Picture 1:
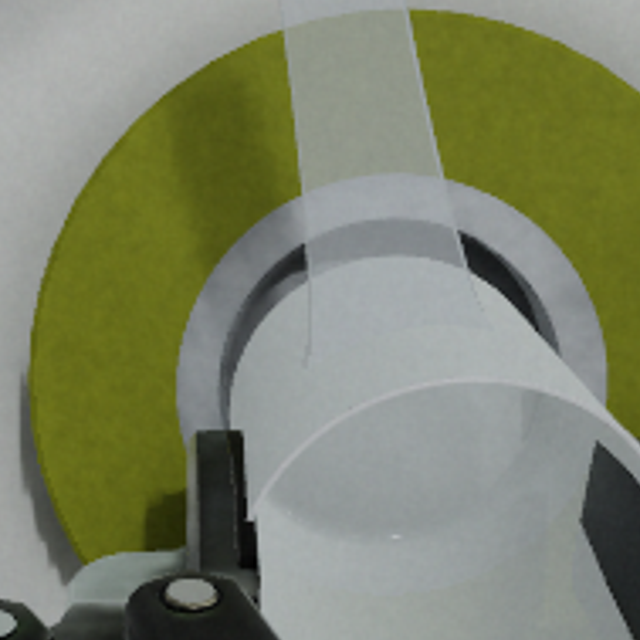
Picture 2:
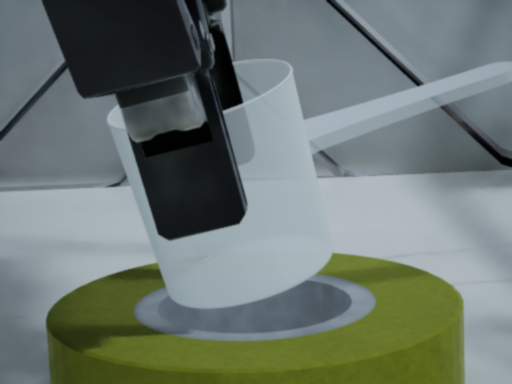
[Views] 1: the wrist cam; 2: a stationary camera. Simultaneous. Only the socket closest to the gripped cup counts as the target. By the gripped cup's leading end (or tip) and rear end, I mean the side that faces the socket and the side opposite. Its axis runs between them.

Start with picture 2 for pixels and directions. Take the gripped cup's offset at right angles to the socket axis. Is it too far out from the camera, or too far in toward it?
Too far out from the camera, 1 mm.
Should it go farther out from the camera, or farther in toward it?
Farther in toward the camera, 1 mm.
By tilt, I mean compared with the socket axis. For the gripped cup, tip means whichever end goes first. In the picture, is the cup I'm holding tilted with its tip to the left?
No
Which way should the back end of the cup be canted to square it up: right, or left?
It should be canted right.
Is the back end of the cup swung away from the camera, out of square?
No
